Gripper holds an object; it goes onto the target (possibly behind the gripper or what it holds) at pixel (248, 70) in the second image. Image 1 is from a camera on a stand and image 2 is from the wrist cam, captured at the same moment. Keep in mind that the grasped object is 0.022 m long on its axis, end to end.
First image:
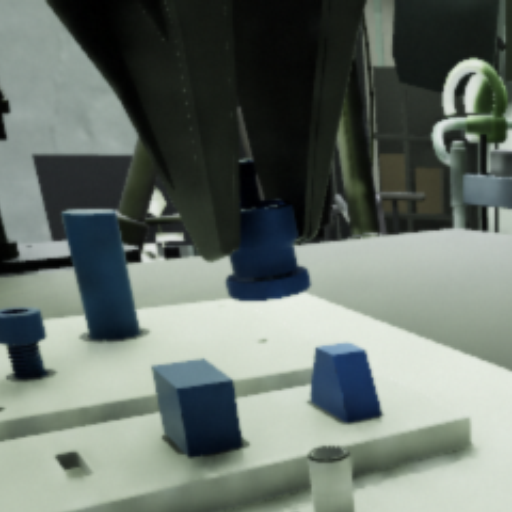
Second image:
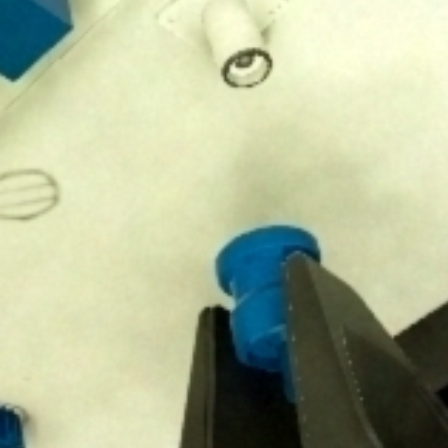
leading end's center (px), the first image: (270, 291)
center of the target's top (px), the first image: (328, 452)
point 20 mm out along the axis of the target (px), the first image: (318, 355)
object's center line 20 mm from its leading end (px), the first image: (244, 174)
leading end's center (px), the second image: (265, 253)
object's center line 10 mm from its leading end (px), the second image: (281, 316)
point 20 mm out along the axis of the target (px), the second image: (285, 161)
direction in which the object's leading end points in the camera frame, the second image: [-0.21, -0.73, 0.65]
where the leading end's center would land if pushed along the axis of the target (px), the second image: (208, 93)
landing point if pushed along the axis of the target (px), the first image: (291, 457)
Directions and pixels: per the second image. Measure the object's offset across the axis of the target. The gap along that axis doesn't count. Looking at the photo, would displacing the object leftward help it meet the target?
No
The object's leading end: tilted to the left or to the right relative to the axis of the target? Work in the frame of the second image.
right
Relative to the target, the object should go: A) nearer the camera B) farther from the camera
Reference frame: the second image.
A
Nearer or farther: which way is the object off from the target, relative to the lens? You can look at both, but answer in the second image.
Farther
